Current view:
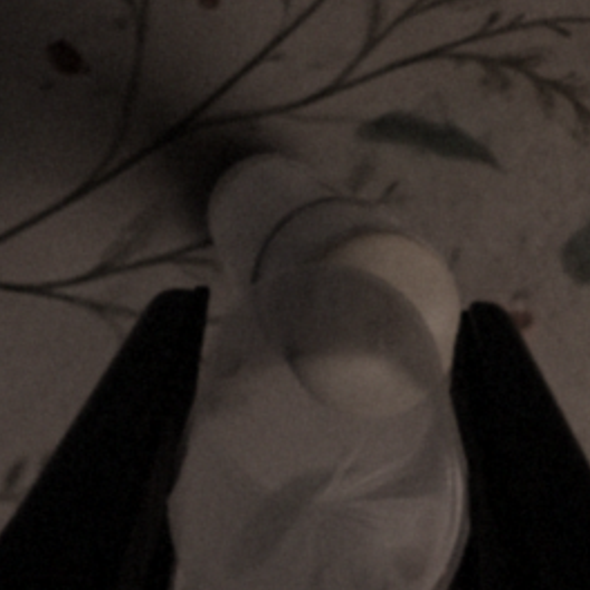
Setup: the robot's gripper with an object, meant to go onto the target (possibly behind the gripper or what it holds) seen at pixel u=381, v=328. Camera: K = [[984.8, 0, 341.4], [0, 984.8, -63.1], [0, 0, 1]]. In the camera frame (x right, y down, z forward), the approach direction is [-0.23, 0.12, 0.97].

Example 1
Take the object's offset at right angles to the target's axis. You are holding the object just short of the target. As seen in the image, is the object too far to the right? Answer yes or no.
No
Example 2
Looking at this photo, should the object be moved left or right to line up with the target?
It should be moved right.
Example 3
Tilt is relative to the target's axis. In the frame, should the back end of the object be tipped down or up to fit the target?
up
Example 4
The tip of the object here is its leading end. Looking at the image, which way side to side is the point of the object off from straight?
Right
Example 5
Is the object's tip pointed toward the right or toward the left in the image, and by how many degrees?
Toward the right, 13°
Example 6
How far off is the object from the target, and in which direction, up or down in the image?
2.0 mm down
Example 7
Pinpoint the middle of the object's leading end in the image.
[322, 385]
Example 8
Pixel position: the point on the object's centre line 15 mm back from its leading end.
[321, 450]
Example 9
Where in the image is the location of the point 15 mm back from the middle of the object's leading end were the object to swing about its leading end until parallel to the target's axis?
[356, 437]
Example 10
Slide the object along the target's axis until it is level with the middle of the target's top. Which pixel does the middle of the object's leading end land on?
[300, 351]
